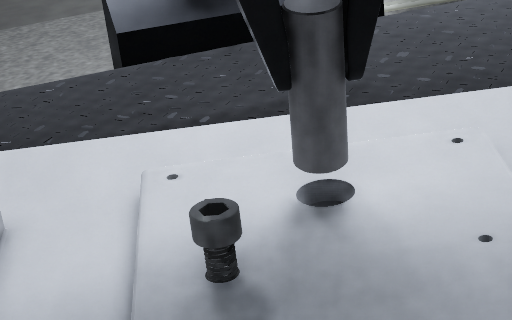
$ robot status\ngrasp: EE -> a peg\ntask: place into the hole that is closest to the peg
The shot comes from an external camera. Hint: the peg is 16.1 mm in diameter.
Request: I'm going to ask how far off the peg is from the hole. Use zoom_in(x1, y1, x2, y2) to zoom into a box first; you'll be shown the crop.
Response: zoom_in(190, 0, 470, 280)
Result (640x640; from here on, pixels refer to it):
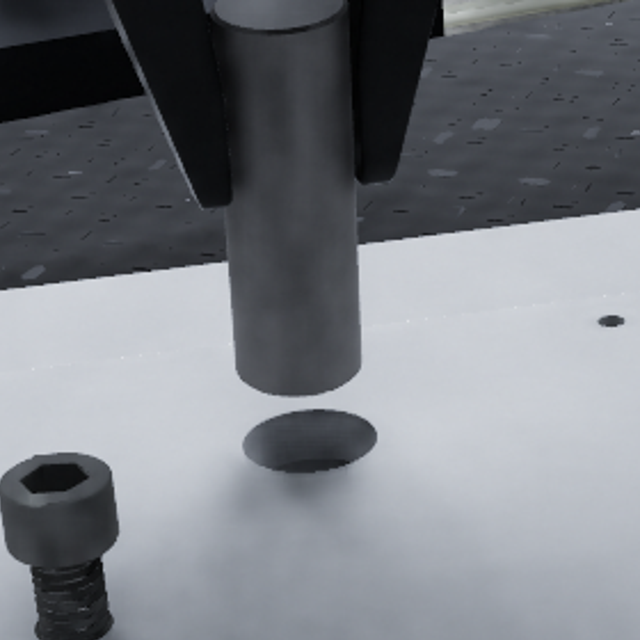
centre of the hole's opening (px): [309, 439]
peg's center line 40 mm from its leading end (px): [282, 76]
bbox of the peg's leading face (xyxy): [235, 334, 362, 399]
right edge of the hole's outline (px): [376, 433]
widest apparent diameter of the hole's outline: 134 px
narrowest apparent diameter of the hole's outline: 61 px
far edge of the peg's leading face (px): [296, 334]
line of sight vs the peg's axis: 59°
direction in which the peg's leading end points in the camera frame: [0.08, 0.86, 0.51]
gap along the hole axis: 10.4 mm
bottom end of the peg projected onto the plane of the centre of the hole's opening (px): [305, 438]
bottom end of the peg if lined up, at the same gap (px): [303, 367]

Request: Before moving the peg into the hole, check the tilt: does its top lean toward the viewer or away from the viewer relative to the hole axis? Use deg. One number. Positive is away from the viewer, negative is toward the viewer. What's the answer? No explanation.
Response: -5

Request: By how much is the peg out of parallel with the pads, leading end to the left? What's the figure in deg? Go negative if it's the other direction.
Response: +1
